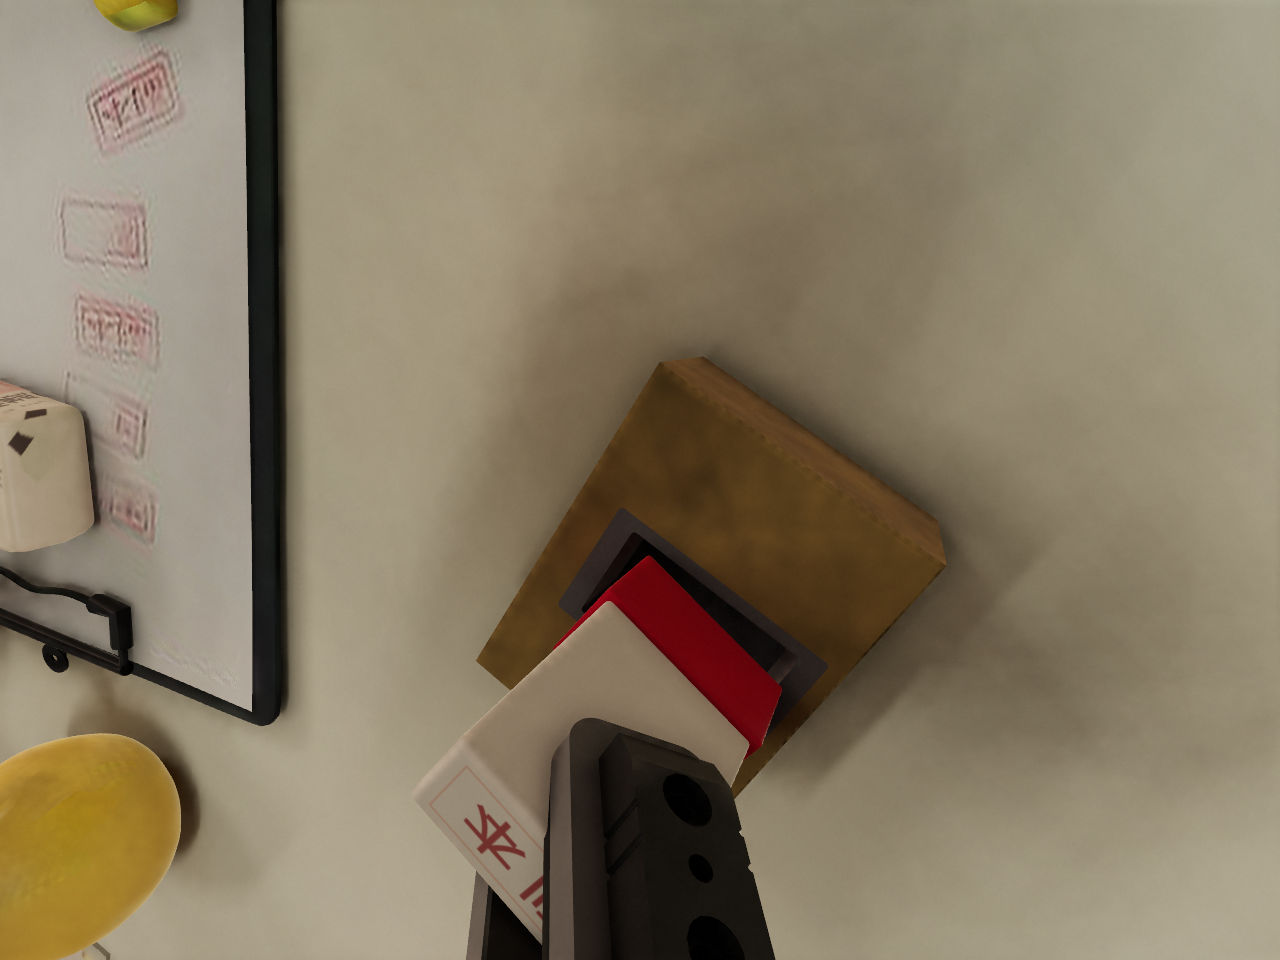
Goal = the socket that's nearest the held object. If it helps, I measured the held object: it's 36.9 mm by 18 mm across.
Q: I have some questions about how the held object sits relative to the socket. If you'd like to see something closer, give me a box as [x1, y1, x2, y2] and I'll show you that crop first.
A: [490, 290, 1070, 870]
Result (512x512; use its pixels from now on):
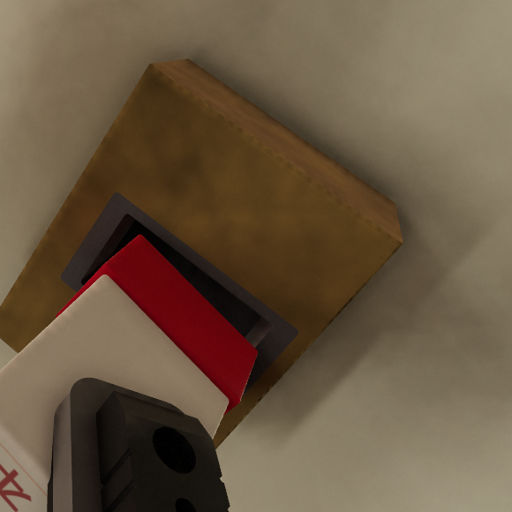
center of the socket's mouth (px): [171, 302]
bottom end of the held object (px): [173, 314]
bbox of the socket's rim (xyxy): [79, 212, 274, 392]
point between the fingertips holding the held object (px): [93, 489]
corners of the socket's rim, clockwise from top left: [126, 212], [274, 325], [216, 392], [79, 282]
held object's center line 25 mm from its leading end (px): [134, 369]
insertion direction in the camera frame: [0.35, -0.20, 0.92]
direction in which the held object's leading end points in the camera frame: [0.36, -0.20, 0.91]
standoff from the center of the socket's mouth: 4.8 mm
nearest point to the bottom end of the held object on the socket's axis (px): [165, 311]
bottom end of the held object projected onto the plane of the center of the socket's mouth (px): [179, 306]
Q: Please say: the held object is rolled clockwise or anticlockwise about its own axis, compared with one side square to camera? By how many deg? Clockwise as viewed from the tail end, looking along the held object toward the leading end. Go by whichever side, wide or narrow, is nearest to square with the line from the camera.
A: 9.5° clockwise
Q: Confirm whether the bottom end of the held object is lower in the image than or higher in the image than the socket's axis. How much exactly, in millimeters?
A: 0.5 mm lower
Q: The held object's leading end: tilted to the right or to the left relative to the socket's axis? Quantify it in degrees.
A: 0.9° right
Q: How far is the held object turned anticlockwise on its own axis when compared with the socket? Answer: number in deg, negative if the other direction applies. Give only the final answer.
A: -7.8
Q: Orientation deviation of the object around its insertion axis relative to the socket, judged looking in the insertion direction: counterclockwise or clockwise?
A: clockwise
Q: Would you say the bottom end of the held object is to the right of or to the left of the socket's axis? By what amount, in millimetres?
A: 2.0 mm right
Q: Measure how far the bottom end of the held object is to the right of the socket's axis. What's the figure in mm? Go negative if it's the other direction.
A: 2.0
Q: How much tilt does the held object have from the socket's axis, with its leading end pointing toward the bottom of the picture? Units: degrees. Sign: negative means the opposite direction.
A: 0.0
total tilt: 0.9°
